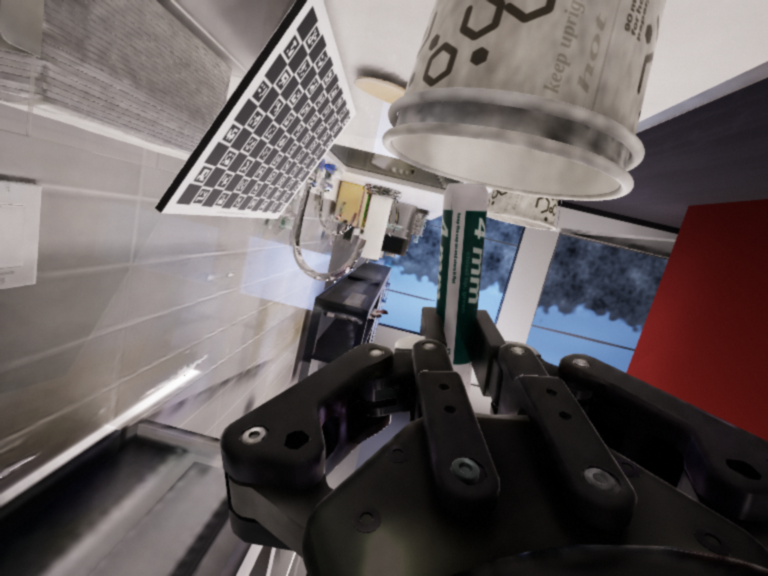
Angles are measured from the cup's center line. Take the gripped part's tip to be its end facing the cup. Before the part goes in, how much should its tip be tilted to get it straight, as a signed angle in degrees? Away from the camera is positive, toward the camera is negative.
+5°
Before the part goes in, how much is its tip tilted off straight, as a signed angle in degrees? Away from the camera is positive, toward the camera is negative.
-5°
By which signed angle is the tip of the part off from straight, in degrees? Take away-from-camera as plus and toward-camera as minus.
-5°
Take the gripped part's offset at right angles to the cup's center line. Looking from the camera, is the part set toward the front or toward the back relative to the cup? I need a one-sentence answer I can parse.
It is set toward the back.
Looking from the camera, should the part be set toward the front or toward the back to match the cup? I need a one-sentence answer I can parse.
It should be set toward the front.
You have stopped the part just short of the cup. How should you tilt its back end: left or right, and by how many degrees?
Left, 10°
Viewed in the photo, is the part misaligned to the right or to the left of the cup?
Left
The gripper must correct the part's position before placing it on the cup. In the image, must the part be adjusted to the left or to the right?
To the right
